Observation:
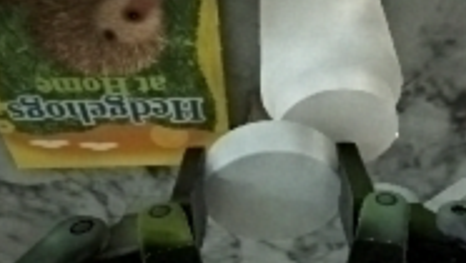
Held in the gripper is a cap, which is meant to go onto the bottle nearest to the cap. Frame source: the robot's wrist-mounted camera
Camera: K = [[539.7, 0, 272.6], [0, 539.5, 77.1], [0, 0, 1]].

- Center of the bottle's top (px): (337, 132)
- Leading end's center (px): (272, 169)
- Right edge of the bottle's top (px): (399, 127)
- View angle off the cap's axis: 49°
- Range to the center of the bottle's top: 18.4 cm
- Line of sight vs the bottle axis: 49°
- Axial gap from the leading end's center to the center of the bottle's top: 5.0 mm
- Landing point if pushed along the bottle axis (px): (272, 157)
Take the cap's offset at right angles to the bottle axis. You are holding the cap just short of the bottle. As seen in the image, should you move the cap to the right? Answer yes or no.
Yes
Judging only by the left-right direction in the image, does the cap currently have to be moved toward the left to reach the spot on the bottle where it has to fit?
No
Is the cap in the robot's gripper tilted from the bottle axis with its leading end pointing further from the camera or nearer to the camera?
Further
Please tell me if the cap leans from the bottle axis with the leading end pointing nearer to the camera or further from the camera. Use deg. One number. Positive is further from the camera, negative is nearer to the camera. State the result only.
4
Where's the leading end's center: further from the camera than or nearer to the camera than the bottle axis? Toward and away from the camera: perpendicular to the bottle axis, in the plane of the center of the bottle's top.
Further
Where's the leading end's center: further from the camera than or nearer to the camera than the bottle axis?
Further
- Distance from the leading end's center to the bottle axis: 25.5 mm
